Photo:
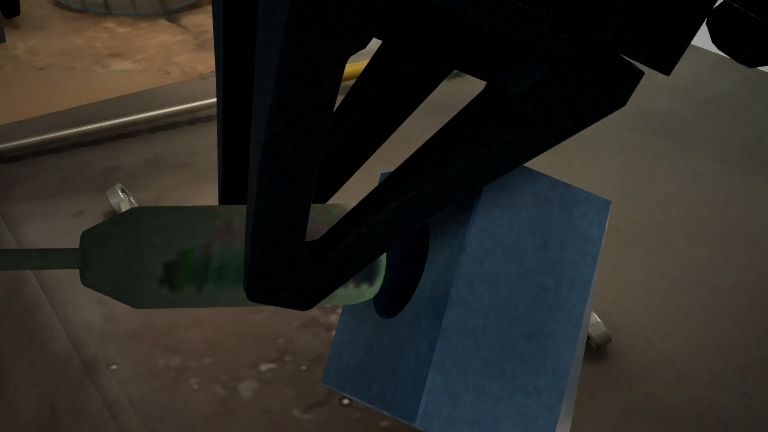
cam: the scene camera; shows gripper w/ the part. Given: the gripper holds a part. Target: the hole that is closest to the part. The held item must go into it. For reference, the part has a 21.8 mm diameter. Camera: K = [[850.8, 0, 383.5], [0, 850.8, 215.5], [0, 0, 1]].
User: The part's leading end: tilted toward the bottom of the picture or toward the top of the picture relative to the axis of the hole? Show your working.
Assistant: Leading end at (367,253)
50 mm back along its center line: (132,257)
If it were straight, that would be at (144,179)
The difference has a component of 77.5 px toward the bottom of the picture
At about 5.13 px/mm, that's 77.5 / 5.13 = 15.1 mm
Its tail end leans asin(15.1 / 50) = 18° that way, so its leading end points toward the top of the picture
Answer: up
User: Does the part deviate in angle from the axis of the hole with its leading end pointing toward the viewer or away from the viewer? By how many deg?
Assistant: away, 3°
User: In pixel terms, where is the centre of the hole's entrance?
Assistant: (399,264)
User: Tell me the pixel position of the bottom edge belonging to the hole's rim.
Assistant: (381,318)
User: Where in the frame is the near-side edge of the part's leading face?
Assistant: (388,259)
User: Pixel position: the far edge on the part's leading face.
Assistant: (349,247)
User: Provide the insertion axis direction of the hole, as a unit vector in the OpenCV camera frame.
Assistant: [0.87, 0.31, 0.38]
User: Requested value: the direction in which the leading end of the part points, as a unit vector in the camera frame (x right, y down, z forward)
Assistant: [0.90, 0.00, 0.43]
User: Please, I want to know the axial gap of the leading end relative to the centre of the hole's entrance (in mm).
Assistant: 8.0 mm
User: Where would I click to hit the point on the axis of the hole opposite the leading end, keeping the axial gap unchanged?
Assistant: (368,253)
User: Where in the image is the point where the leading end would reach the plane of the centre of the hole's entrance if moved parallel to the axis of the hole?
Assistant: (399,263)
